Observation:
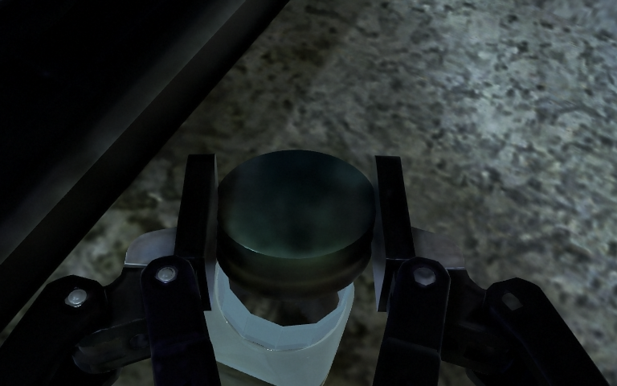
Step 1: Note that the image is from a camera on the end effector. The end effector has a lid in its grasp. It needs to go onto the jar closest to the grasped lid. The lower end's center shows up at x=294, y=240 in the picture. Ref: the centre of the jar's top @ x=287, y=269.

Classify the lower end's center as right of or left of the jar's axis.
left
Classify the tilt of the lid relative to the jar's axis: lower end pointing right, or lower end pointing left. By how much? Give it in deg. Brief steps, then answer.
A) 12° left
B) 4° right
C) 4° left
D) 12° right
Lower end at x=294, y=240
10 mm back along its center line: x=294, y=213
If it were straight, that would be at x=300, y=219
The difference has a component of 7.9 px left
At about 3.71 px/mm, that's 7.9 / 3.71 = 2.1 mm
Its back end leans asin(2.1 / 10) = 12° that way, so its lower end points right
=> D
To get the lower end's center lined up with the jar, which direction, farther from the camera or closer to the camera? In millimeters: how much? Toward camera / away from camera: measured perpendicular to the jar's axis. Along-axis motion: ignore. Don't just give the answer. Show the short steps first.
Lower end at x=294, y=240, jar at x=287, y=269
Gap along the axis ≈ 10.8 mm
Pushed straight on, it lands at x=287, y=260
Its miss has a component of 8.3 px farther from the camera
Scale that way ≈ 2.89 px/mm
Offset = 8.3 / 2.89 = 2.9 mm
=> 2.9 mm closer
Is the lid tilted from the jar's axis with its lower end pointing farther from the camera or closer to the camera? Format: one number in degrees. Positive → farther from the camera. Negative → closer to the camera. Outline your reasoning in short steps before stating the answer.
Lower end at x=294, y=240
10 mm back along its center line: x=294, y=213
If it were straight, that would be at x=300, y=219
The difference has a component of 4.6 px farther from the camera
At about 2.95 px/mm, that's 4.6 / 2.95 = 1.6 mm
Its back end leans asin(1.6 / 10) = 9° that way, so its lower end points closer to the camera
=> -9
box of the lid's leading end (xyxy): [214, 189, 372, 301]
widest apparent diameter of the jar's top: 133 px
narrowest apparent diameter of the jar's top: 112 px
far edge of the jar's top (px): x=304, y=218
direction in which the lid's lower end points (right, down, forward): [-0.02, 0.76, 0.64]
